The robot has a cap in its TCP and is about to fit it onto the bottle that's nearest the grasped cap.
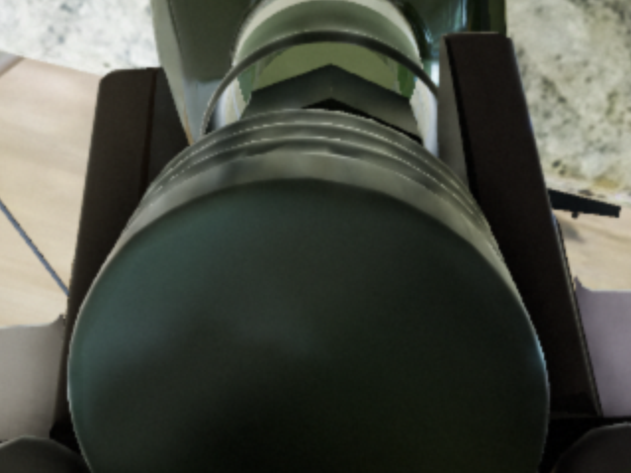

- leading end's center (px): (306, 285)
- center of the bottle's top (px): (325, 214)
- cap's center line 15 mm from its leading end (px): (300, 392)
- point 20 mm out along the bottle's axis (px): (325, 317)
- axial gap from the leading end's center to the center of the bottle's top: 19.7 mm
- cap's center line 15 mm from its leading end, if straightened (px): (301, 401)
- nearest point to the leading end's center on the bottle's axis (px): (325, 315)
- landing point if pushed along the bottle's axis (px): (311, 190)
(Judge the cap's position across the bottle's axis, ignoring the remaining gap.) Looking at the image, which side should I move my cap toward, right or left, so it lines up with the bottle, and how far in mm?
Right, 1.6 mm
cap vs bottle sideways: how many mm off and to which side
1.6 mm, left
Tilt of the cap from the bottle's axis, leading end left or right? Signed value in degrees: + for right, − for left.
0
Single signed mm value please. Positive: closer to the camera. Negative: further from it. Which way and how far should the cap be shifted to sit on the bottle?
-2.7
